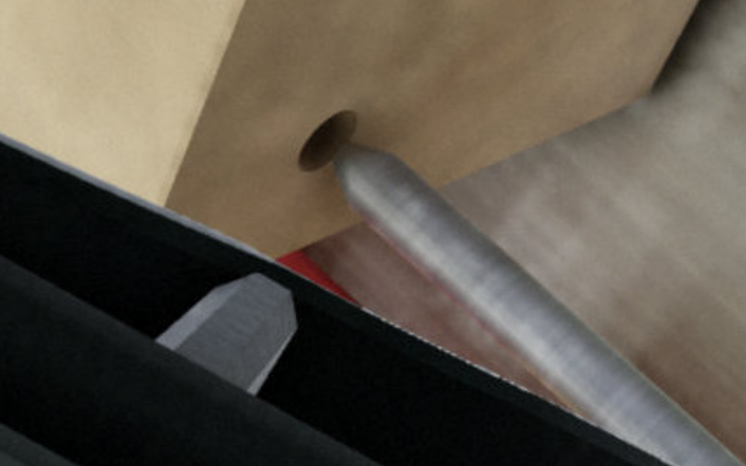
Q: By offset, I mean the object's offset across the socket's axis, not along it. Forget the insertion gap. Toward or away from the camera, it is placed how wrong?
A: Too far away from the camera
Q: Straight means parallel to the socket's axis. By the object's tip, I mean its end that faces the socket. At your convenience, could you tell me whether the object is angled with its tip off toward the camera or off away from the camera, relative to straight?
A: Away
